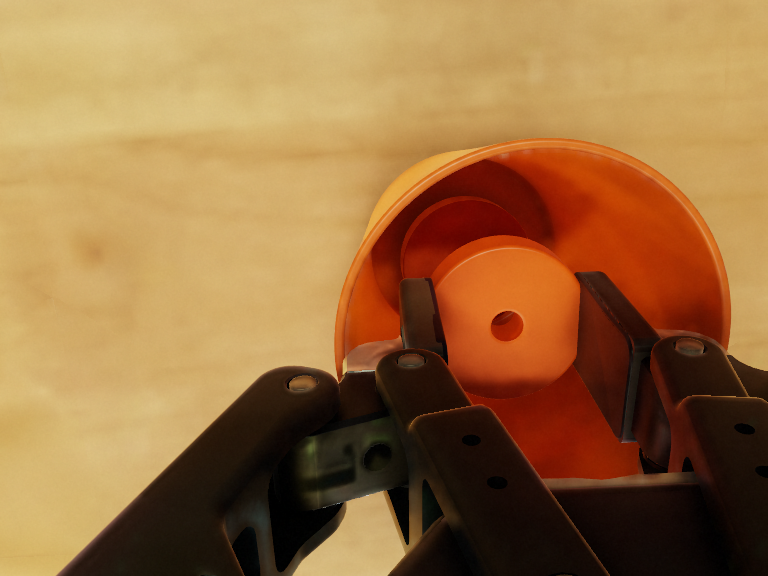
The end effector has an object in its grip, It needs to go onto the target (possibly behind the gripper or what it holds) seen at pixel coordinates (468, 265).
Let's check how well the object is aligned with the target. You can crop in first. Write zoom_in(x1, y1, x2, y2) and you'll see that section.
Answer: zoom_in(360, 150, 630, 420)
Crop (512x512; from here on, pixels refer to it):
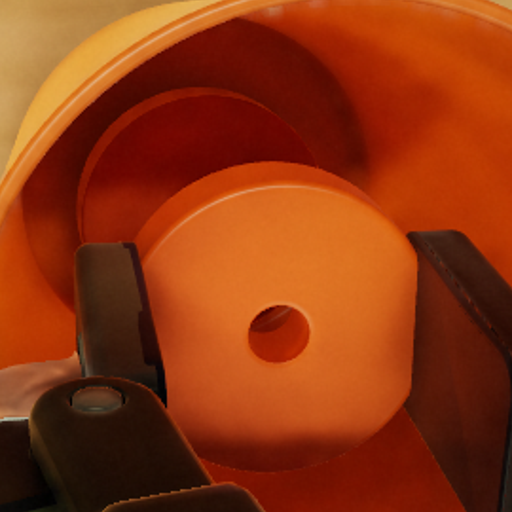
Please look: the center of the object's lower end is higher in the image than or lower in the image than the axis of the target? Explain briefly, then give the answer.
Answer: Leading end at (262, 303), target at (205, 219)
Gap along the axis ≈ 36.6 mm
Pushed straight on, it lands at (208, 230)
Its miss has a component of 11.0 px down in the image
Scale that way ≈ 6.5 px/mm
Offset = 11.0 / 6.5 = 1.7 mm
So: lower
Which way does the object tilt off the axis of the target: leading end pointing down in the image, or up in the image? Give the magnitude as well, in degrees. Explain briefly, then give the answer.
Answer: Leading end at (262, 303)
10 mm back along its center line: (277, 333)
If it were straight, that would be at (280, 329)
The difference has a component of 4.1 px down in the image
At about 8.1 px/mm, that's 4.1 / 8.1 = 0.5 mm
Its tail end leans asin(0.5 / 10) = 3° that way, so its leading end points up in the image
So: up, 3°
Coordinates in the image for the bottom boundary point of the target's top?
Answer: (201, 338)
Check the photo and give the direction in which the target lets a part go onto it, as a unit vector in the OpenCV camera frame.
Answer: [-0.07, -0.27, 0.96]
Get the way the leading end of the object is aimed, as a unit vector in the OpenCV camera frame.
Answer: [-0.04, -0.32, 0.95]
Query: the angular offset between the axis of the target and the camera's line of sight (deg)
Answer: 17°
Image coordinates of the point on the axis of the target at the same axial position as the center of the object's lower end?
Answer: (258, 290)
